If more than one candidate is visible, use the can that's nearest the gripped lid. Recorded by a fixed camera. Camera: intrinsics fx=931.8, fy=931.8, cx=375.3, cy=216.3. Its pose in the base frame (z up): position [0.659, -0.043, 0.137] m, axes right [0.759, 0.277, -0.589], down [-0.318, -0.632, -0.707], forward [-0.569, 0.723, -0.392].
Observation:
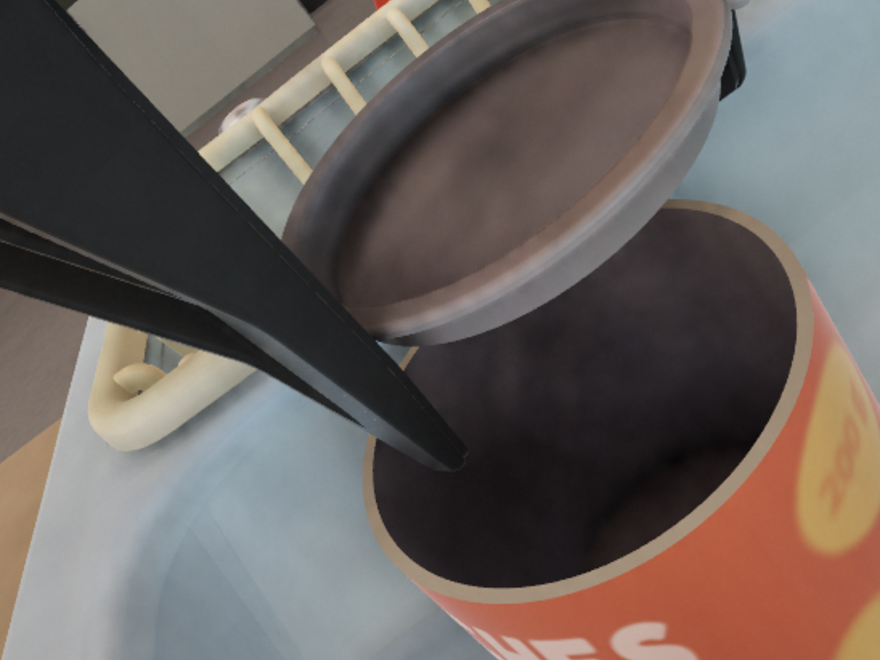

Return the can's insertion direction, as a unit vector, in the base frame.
[0.00, 0.00, -1.00]
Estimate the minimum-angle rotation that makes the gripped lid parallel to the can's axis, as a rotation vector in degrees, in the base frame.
[-4, 0, 0]
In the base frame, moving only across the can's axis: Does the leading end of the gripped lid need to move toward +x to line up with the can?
no
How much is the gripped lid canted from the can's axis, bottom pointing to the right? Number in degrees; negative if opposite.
2
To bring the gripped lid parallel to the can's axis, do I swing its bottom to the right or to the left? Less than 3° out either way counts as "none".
none
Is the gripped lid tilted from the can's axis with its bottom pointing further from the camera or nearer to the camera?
further
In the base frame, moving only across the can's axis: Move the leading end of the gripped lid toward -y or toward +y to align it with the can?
-y
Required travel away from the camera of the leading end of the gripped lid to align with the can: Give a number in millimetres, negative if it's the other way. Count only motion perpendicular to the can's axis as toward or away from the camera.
-15.3
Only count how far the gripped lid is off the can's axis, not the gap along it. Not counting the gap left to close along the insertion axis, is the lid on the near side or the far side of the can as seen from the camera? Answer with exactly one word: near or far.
far
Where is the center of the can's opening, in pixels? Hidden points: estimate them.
[561, 373]
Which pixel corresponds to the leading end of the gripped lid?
[508, 170]
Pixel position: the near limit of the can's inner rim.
[666, 531]
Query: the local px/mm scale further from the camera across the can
5.0
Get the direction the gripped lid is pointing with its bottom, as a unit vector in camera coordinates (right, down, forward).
[0.61, 0.67, 0.44]
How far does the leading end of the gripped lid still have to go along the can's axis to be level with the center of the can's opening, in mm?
19.8 mm
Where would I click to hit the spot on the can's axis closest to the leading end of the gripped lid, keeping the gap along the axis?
[476, 266]
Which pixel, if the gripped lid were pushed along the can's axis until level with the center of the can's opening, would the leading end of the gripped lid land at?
[584, 273]
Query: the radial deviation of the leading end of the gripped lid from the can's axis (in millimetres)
18.5
